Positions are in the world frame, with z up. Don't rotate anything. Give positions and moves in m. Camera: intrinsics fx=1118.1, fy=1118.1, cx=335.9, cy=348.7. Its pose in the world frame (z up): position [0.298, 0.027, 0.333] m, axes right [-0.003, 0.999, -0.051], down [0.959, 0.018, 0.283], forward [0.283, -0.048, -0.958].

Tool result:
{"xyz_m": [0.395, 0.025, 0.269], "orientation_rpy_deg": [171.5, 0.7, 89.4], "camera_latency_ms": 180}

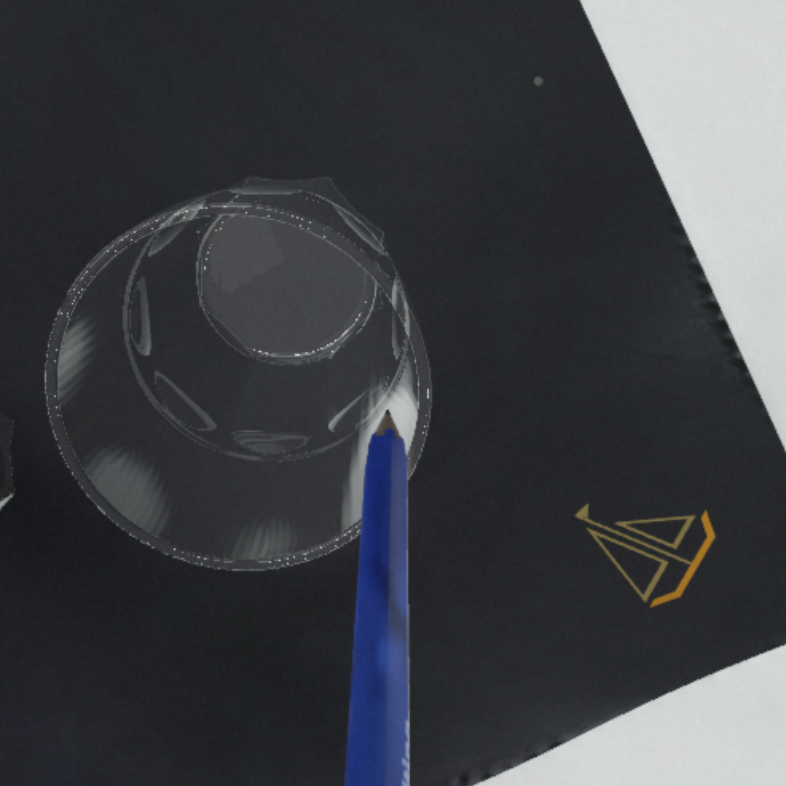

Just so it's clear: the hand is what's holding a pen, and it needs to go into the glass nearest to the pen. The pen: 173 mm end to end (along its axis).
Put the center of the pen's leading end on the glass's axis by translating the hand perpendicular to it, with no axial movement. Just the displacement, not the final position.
[-0.002, -0.030, 0.000]

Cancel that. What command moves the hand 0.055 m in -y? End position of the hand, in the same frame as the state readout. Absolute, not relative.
[0.395, -0.030, 0.269]
